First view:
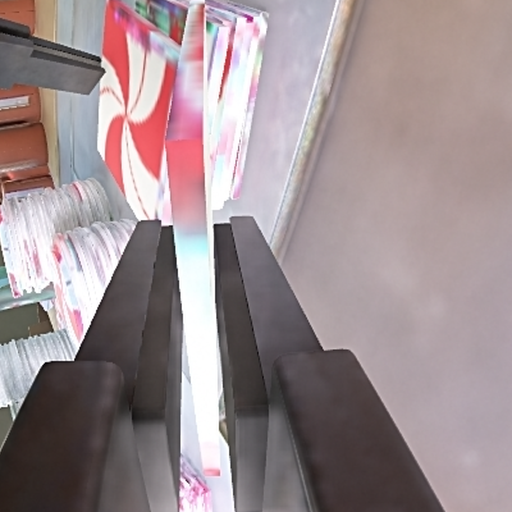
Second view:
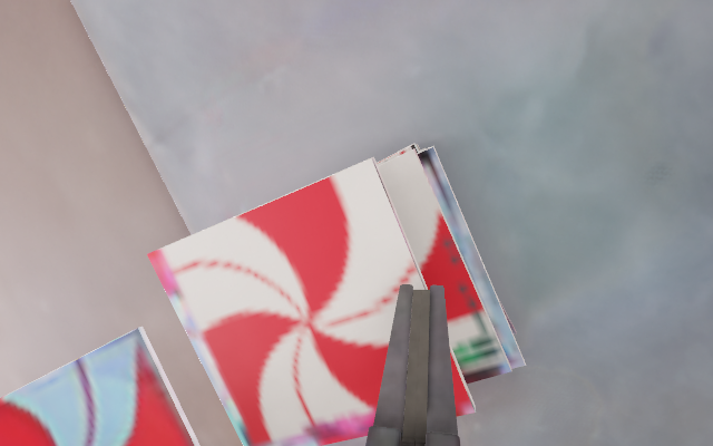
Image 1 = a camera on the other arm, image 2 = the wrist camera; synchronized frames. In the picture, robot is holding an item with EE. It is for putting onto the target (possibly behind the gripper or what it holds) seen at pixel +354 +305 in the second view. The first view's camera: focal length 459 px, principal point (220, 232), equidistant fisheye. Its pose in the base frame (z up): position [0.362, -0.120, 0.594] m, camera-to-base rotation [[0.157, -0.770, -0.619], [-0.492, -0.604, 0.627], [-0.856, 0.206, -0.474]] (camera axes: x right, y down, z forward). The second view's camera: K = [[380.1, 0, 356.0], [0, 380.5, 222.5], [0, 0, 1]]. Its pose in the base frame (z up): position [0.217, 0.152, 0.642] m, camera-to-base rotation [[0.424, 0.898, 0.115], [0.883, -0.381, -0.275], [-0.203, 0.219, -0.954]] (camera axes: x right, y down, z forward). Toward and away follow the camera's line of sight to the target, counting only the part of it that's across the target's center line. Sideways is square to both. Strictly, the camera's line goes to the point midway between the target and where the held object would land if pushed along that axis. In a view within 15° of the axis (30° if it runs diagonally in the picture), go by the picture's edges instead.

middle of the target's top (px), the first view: (159, 91)
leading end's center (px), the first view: (136, 114)
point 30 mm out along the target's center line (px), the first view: (107, 96)
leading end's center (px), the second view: (306, 324)
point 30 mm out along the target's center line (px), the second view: (336, 340)
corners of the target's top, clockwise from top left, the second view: (209, 244), (414, 147), (513, 372), (307, 429)
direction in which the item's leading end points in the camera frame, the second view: [0.20, -0.22, 0.96]
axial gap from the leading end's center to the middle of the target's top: 18.4 mm
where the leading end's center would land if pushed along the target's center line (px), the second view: (320, 304)
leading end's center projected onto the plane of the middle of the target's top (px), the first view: (169, 110)
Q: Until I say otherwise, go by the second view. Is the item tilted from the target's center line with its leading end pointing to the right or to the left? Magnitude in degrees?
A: 0 degrees
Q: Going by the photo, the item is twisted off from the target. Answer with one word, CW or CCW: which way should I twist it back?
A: CCW
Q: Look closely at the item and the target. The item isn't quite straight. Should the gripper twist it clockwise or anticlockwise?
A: anticlockwise
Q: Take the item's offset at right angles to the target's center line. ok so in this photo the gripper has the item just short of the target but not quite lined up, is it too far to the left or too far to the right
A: too far to the left
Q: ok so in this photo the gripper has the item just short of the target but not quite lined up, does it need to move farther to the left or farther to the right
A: farther to the right
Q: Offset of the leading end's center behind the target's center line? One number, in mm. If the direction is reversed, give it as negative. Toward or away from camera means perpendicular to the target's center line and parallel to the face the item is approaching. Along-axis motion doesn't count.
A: 8.4
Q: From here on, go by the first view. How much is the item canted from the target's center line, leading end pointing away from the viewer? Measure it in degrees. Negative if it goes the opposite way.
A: 0
